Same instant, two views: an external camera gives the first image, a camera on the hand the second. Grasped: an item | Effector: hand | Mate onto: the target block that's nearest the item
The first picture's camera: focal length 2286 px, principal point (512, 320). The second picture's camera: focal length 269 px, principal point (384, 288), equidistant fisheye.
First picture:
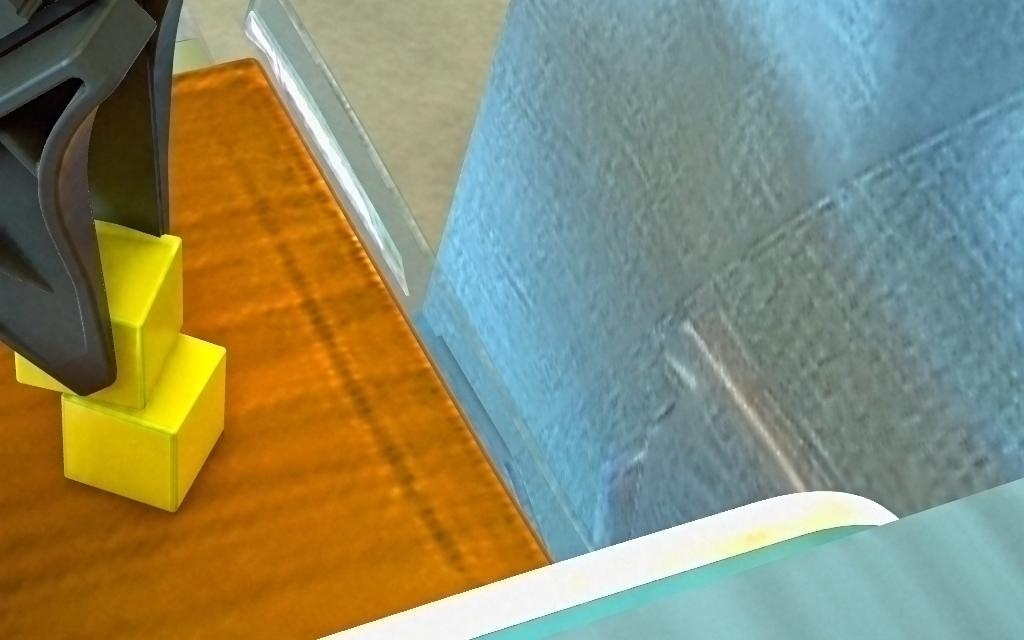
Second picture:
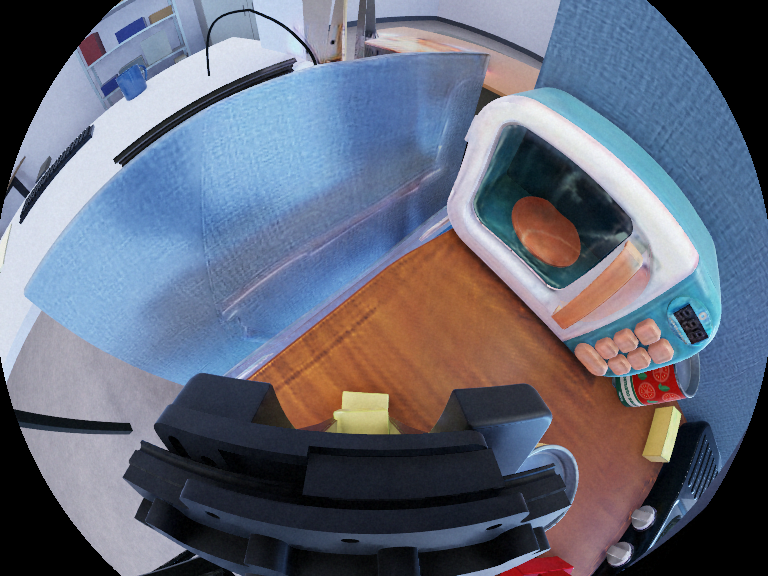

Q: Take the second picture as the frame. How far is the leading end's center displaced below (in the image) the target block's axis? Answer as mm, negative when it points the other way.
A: 11.1
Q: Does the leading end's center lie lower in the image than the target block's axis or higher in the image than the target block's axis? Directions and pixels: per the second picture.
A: Lower
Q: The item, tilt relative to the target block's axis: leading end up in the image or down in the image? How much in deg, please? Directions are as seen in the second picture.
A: 0°
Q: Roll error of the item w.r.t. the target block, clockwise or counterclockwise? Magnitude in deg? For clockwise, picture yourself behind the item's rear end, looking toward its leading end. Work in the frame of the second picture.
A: Counterclockwise, 7°
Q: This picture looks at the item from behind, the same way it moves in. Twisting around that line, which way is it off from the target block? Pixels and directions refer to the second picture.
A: Counterclockwise.
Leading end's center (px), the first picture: (101, 352)
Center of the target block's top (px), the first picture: (144, 370)
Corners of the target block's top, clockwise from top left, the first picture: (115, 309), (228, 346), (175, 434), (58, 396)
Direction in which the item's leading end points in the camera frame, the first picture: [-0.09, 0.67, 0.74]
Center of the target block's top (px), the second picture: (364, 414)
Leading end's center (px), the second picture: (363, 431)
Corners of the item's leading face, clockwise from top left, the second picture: (338, 408), (384, 406), (387, 453), (342, 455)
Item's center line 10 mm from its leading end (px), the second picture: (363, 433)
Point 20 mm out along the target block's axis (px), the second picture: (363, 416)
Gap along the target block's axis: 1.0 mm
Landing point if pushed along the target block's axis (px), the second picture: (363, 431)
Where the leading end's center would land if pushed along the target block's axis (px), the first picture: (101, 355)
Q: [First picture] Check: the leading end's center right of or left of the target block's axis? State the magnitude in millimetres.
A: Left, 9.8 mm
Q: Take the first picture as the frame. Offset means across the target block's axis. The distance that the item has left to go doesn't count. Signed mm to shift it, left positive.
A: -9.8 mm
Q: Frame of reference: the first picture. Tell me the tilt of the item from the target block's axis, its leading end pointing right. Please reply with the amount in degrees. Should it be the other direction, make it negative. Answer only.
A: 1
